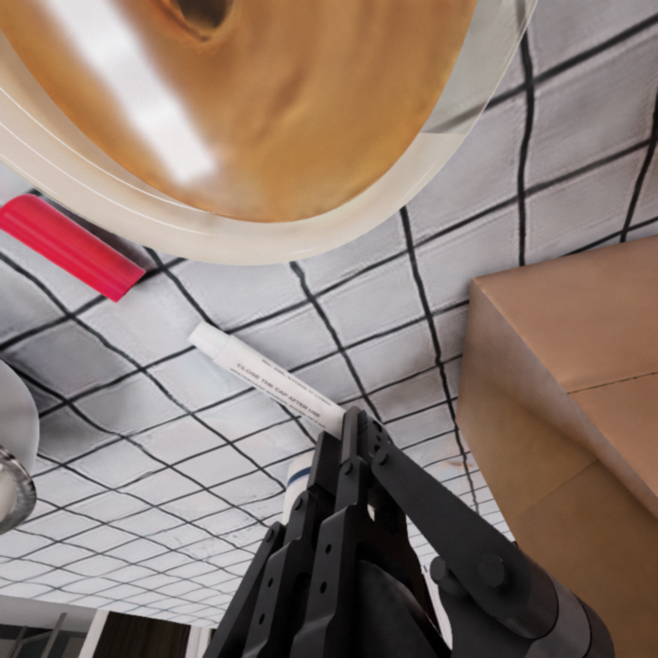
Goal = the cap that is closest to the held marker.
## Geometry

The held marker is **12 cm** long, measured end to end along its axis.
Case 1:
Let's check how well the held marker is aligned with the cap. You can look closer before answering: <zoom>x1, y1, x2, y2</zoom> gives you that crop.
<zoom>110, 230, 310, 430</zoom>
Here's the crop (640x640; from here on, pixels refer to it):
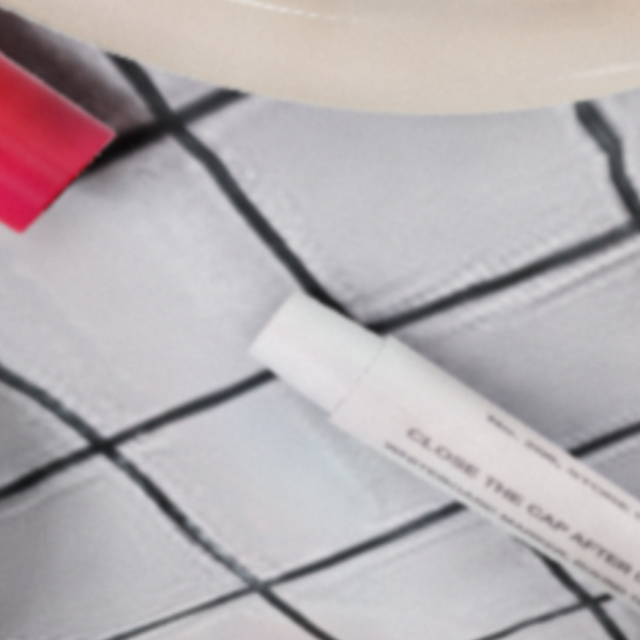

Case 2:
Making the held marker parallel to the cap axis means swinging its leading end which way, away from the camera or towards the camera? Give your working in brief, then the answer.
Leading end at (271, 320)
50 mm back along its center line: (555, 503)
If it were straight, that would be at (528, 491)
The difference has a component of 35.5 px towards the camera
At about 3.04 px/mm, that's 35.5 / 3.04 = 11.7 mm
Its rear end leans asin(11.7 / 50) = 14° that way, so its leading end points away from the camera
So: Towards

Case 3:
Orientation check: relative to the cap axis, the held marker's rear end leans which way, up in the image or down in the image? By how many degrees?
1° up
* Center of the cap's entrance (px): (69, 183)
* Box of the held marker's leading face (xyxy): [245, 288, 296, 352]
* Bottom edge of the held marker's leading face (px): (245, 352)
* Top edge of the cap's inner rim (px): (109, 141)
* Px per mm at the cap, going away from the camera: 0.2
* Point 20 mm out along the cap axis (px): (220, 284)
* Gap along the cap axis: 28.9 mm
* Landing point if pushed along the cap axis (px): (69, 185)
